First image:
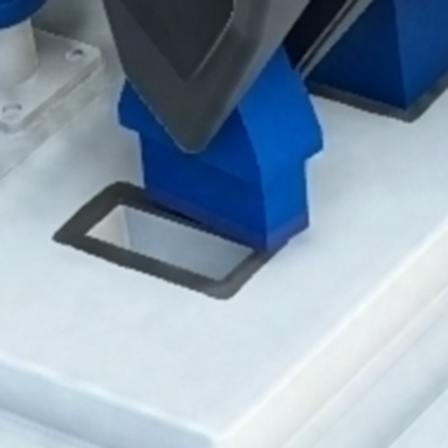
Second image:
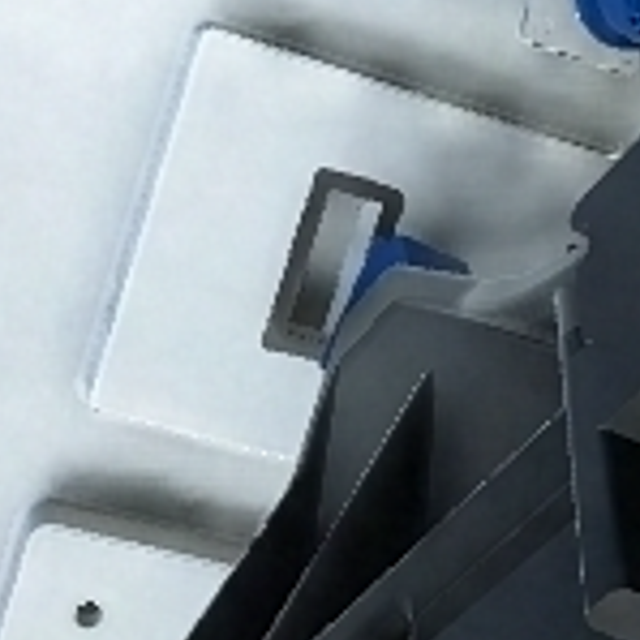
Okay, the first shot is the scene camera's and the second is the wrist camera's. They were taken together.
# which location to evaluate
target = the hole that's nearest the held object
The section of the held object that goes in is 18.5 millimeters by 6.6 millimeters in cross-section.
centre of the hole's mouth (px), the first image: (168, 238)
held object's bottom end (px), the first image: (226, 211)
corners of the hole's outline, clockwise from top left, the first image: (77, 232), (118, 196), (261, 244), (220, 282)
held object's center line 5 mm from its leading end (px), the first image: (223, 172)
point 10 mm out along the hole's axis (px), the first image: (156, 163)
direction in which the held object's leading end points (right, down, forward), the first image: [0.09, 0.81, 0.58]
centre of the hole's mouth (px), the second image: (334, 268)
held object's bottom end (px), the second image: (369, 309)
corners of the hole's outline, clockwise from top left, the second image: (330, 187), (384, 204), (339, 348), (284, 333)
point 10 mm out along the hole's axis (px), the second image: (351, 281)
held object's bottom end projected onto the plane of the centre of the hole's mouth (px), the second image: (368, 308)
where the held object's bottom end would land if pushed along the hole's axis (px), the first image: (227, 218)

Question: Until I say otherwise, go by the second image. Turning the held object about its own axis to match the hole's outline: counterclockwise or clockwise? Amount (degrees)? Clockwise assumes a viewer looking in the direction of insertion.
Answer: 7° counterclockwise

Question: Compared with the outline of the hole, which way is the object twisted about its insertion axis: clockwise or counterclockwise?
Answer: It's twisted clockwise.

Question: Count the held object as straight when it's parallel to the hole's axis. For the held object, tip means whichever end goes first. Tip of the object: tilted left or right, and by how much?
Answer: Left by 4°

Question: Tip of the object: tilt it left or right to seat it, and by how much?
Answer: Right by 4°

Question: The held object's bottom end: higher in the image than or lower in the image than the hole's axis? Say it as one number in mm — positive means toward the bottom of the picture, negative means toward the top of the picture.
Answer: 5.3

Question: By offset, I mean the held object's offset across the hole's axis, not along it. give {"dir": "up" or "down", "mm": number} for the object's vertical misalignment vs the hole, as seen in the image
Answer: {"dir": "down", "mm": 5.3}

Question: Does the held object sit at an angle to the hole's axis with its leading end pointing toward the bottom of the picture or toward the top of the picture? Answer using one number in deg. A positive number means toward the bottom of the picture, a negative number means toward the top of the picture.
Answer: -2

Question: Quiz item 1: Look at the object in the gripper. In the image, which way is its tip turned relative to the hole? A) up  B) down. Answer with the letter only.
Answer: A

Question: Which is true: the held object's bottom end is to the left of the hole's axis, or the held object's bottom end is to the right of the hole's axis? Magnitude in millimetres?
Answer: 4.4 mm right
